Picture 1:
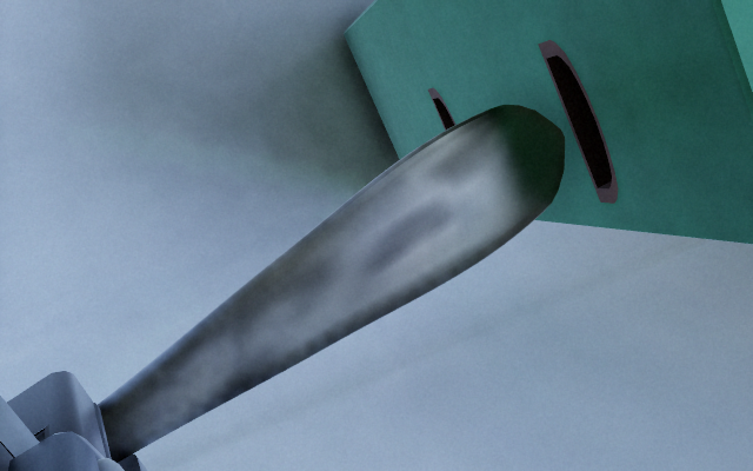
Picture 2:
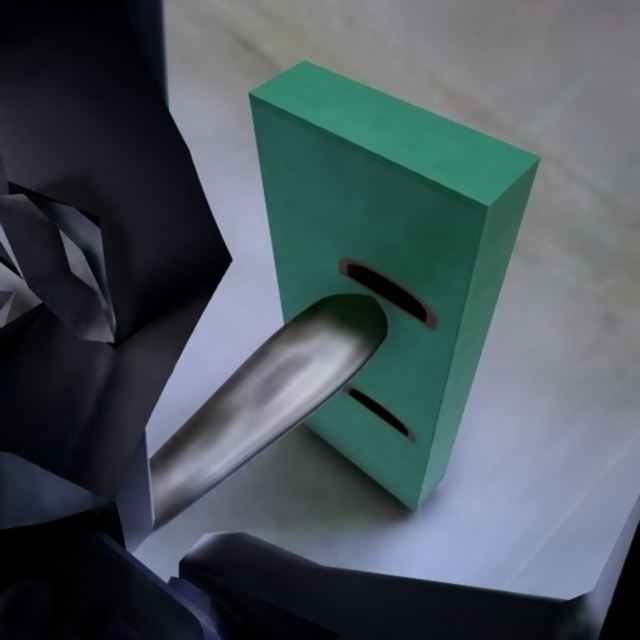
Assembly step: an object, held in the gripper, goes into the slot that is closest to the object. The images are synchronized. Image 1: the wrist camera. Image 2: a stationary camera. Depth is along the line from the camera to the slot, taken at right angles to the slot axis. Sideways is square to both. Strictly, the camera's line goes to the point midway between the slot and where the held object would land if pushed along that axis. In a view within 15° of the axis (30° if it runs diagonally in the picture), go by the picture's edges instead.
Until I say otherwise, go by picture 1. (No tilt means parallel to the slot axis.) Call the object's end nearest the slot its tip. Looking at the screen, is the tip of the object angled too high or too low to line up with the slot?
Too high
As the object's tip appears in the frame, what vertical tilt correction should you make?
Tip tilted down
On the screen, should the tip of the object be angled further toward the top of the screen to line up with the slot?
No
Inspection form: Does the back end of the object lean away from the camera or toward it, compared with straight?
The back end leans 7° toward the camera.
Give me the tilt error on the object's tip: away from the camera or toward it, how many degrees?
Away from the camera, 7°
